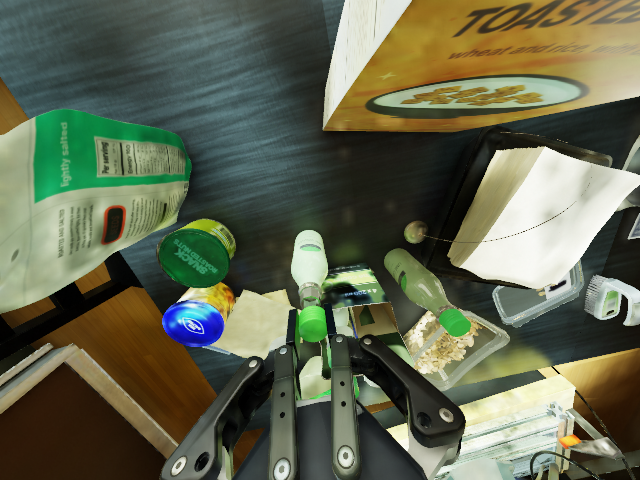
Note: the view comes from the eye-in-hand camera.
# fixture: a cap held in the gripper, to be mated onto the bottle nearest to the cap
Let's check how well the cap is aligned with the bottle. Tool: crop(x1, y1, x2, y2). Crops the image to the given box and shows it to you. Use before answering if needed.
crop(260, 260, 360, 360)
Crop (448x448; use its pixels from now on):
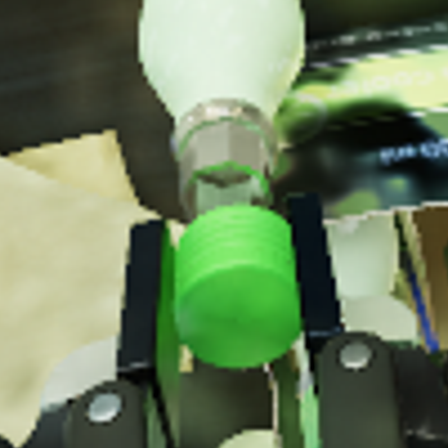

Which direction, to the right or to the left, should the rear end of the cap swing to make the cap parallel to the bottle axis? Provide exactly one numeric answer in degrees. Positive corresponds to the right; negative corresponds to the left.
0

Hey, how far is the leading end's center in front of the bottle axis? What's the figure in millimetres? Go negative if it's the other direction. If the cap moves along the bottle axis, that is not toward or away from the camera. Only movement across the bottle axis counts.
-2.2

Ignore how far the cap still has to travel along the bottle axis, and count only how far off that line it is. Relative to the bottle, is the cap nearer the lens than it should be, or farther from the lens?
Farther

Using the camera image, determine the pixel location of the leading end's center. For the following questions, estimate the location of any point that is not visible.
[238, 251]

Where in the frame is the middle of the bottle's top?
[226, 199]

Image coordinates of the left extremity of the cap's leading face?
[175, 254]

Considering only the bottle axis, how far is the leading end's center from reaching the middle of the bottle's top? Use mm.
13.5 mm

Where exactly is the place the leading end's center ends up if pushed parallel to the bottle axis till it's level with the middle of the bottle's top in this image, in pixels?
[236, 207]

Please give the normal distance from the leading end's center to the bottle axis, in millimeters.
3.1
